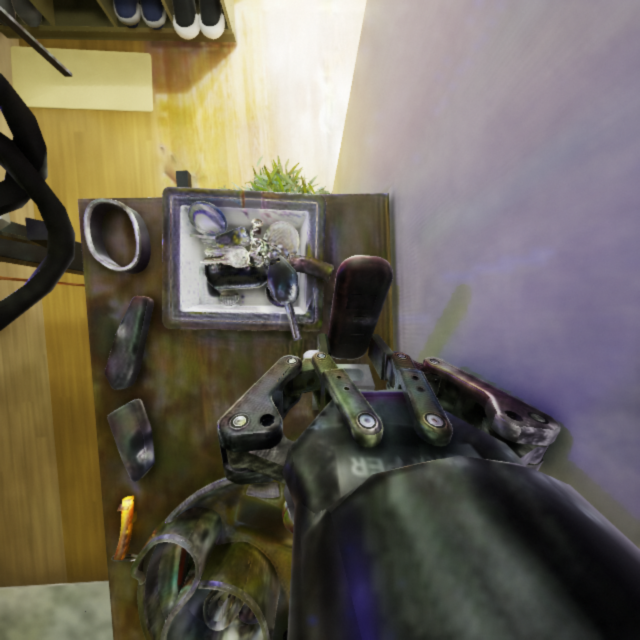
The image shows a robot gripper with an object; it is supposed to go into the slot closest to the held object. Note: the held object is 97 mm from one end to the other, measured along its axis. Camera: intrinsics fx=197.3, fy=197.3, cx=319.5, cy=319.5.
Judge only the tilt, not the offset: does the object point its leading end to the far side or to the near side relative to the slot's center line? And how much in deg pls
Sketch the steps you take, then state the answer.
If it were straight, the object would be seen about 46° from end-on
It's seen about 38° from end-on
Its back end leans 46 - 38 = 8° to the near side, so its leading end points to the far side
Answer: Far side, 8°
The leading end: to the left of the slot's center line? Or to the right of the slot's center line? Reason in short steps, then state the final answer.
Leading end at (345, 355), slot at (344, 374)
Gap along the axis ≈ 21.0 mm
Pushed straight in, it lands at (342, 371)
Its miss has a component of 2.8 px left
Scale that way ≈ 1.03 px/mm
Offset = 2.8 / 1.03 = 2.7 mm
Answer: Left
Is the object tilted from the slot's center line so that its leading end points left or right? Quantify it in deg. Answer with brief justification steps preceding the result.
Leading end at (345, 355)
50 mm back along its center line: (354, 315)
If it were straight, that would be at (353, 310)
The difference has a component of 2.7 px right
At about 1.31 px/mm, that's 2.7 / 1.31 = 2.1 mm
Its back end leans asin(2.1 / 50) = 2° that way, so its leading end points left
Answer: Left, 2°
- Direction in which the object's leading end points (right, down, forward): [-0.06, 0.73, 0.68]
